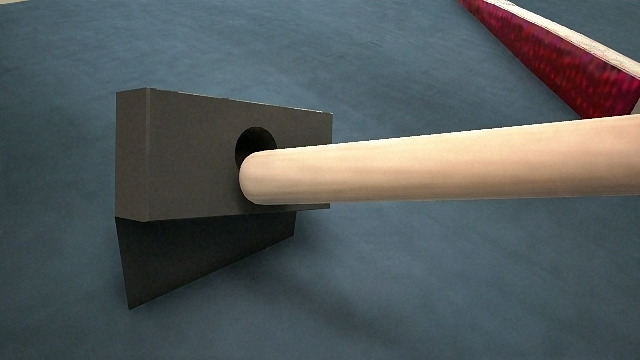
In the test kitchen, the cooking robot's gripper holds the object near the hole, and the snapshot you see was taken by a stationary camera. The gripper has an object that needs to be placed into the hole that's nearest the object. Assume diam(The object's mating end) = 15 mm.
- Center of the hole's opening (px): (257, 154)
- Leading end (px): (253, 178)
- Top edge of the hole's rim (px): (257, 126)
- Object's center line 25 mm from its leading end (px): (329, 173)
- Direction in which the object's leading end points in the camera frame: [-0.84, 0.05, 0.54]
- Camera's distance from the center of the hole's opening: 14.5 cm
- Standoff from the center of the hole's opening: 2.5 mm
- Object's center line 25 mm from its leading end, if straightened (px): (319, 182)
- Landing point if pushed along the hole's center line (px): (247, 178)
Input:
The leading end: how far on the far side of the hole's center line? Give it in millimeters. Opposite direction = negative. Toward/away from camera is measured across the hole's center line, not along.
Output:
-3.1
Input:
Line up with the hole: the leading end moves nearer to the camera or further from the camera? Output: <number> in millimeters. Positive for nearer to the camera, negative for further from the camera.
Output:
-3.1
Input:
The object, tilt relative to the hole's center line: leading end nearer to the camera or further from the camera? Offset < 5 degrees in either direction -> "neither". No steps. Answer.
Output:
Nearer
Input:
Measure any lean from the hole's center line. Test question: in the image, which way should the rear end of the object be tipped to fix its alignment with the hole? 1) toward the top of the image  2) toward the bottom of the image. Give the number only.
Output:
2
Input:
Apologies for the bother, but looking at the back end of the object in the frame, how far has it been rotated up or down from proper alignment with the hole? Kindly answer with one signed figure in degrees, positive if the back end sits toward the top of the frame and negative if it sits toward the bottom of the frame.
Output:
+5°
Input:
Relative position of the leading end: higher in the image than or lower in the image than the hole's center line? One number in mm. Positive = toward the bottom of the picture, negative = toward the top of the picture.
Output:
+6.9
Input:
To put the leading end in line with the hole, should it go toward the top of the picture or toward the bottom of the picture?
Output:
Up
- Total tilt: 11 degrees
